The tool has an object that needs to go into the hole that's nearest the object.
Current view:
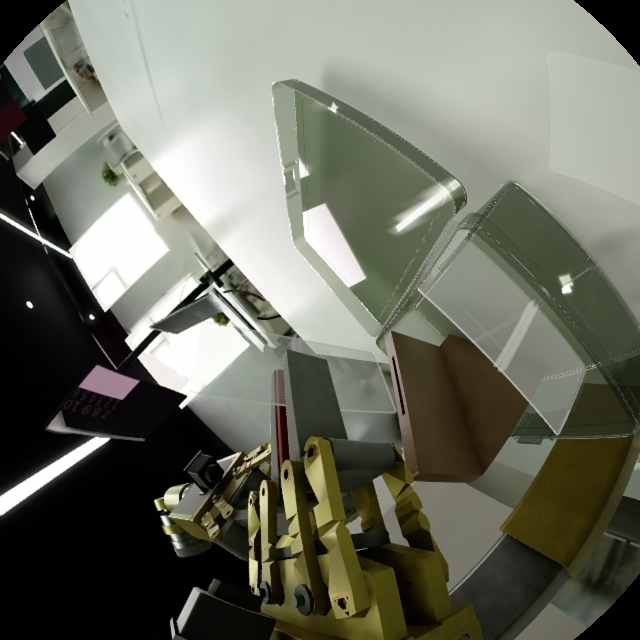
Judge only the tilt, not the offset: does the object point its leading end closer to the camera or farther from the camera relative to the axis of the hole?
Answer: farther

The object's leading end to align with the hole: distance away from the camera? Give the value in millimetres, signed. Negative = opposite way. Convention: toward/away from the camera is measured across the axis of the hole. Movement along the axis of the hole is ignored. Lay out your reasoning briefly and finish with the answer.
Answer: Leading end at (384, 380), hole at (398, 383)
Gap along the axis ≈ 8.8 mm
Pushed straight in, it lands at (396, 383)
Its miss has a component of 1.6 px farther from the camera
Scale that way ≈ 0.73 px/mm
Offset = 1.6 / 0.73 = 2.2 mm
So: -2.2

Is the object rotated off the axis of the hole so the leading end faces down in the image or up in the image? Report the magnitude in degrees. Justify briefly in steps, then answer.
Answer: Leading end at (384, 380)
50 mm back along its center line: (309, 371)
If it were straight, that would be at (307, 359)
The difference has a component of 10.4 px down in the image
At about 1.78 px/mm, that's 10.4 / 1.78 = 5.8 mm
Its rear end leans asin(5.8 / 50) = 7° that way, so its leading end points up in the image
So: 7° up

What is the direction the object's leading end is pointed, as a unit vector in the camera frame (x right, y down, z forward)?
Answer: [0.91, 0.20, 0.36]

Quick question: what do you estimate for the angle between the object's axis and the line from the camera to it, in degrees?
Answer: 54

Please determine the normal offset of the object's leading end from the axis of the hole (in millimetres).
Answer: 2.3
